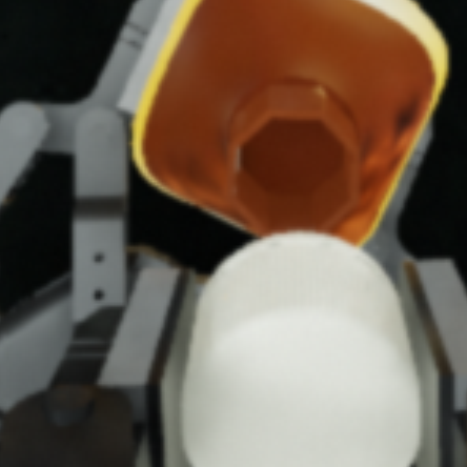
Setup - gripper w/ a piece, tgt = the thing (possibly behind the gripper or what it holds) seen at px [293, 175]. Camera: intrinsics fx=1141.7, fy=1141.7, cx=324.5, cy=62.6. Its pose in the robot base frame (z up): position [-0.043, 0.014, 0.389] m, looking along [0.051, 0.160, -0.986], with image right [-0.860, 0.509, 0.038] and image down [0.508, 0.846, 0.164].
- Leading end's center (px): (299, 330)
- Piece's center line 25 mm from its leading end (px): (302, 423)
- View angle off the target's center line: 15 deg
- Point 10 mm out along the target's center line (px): (293, 192)
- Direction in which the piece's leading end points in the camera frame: [-0.04, -0.20, 0.98]
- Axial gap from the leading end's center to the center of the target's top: 31.6 mm
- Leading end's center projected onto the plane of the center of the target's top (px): (296, 255)
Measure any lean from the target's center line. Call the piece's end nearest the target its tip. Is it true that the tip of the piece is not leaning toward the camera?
No
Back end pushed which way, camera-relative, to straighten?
Toward the camera.
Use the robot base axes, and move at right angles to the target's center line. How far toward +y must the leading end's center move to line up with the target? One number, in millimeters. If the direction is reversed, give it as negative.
-12.1
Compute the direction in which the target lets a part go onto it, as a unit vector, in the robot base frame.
[0.00, 0.00, -1.00]
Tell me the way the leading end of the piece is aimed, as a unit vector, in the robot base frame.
[-0.02, -0.03, -1.00]
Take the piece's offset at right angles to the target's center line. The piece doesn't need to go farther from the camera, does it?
No, it doesn't.
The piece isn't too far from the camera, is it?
Yes, it is.
